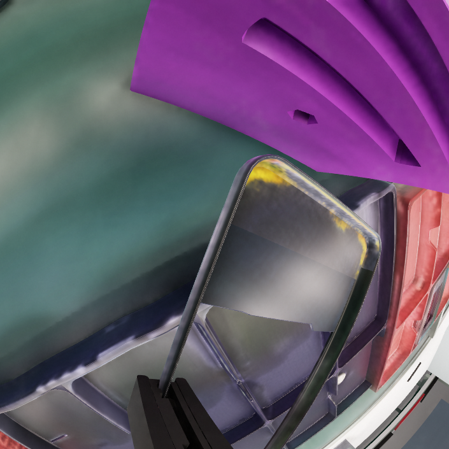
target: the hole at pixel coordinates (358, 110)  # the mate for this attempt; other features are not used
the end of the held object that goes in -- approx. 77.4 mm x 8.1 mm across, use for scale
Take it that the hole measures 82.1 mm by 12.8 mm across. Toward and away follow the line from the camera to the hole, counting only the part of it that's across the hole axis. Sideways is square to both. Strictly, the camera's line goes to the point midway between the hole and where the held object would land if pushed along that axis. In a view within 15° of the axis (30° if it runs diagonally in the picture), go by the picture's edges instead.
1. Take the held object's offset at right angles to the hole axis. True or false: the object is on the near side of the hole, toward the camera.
False
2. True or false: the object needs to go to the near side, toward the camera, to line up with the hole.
True
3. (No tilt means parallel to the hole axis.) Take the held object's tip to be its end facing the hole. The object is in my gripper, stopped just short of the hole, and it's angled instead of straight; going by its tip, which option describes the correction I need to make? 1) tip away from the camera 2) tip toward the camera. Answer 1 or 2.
2
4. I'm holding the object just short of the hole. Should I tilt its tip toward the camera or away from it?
Toward the camera.
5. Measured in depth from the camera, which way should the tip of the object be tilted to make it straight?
Toward the camera
